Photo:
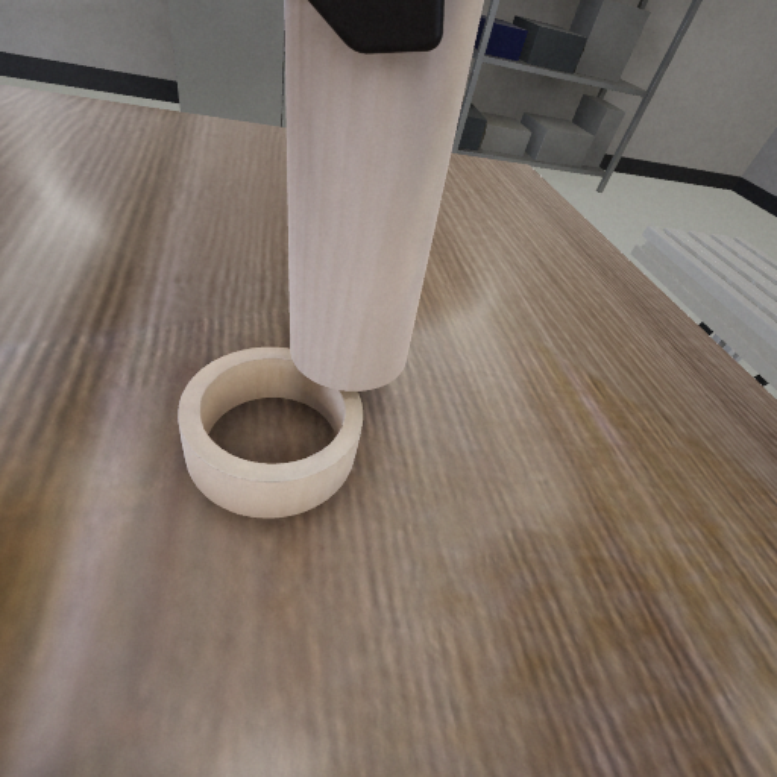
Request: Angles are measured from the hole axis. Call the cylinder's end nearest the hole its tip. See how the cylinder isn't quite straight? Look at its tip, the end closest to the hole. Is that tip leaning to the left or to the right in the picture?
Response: Right
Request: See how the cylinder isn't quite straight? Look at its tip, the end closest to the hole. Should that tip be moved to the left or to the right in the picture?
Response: Left
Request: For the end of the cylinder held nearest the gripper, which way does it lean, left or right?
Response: left
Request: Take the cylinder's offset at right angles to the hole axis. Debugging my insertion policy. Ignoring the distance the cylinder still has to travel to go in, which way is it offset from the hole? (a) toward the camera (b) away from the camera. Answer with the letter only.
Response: b
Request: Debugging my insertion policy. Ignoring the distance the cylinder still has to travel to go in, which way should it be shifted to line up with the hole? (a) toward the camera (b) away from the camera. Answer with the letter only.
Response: a
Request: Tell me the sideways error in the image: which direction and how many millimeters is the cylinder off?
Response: Right, 16.4 mm
